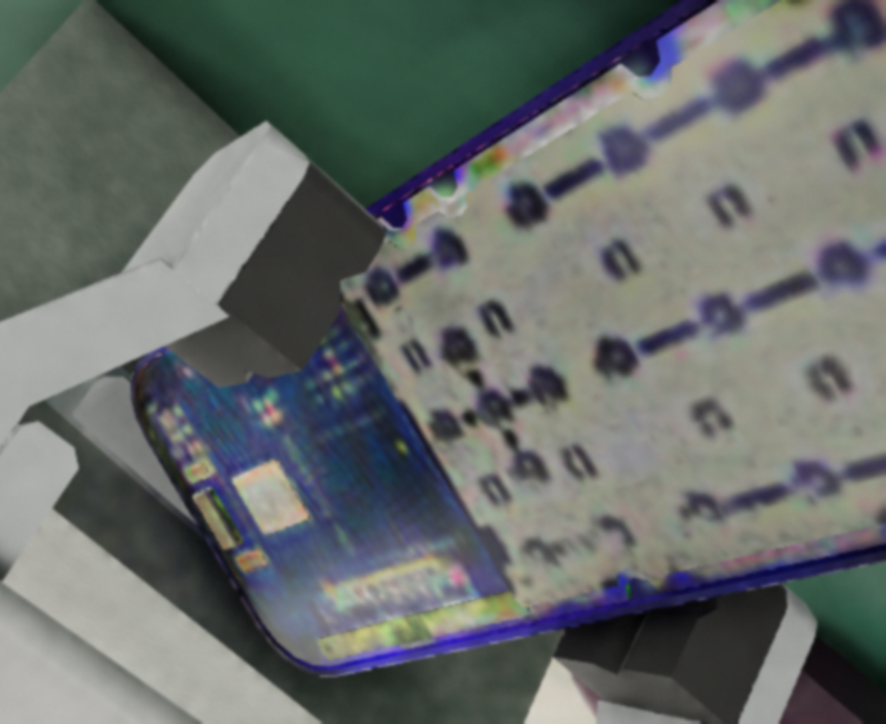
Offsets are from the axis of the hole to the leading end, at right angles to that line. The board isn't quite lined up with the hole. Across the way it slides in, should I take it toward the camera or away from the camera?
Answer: away
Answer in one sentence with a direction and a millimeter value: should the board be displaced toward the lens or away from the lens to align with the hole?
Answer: It should be displaced 2 mm away from the lens.
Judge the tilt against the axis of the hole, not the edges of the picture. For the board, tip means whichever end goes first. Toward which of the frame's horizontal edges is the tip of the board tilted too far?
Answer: Toward the bottom edge
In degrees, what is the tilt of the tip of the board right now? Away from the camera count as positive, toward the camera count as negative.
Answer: -7°
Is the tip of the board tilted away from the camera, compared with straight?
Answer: No
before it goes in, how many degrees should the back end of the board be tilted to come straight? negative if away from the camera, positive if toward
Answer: +7°
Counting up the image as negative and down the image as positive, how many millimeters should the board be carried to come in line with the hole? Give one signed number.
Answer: -2 mm
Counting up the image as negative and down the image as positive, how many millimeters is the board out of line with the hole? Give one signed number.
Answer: +2 mm
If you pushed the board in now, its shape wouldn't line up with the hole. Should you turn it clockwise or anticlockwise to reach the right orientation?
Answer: Turn it anticlockwise.
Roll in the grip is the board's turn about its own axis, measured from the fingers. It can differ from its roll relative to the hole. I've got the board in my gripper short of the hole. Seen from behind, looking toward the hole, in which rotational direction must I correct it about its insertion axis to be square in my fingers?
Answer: Counter-clockwise
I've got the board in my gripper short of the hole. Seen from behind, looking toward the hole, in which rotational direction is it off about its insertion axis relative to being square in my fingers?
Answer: Clockwise
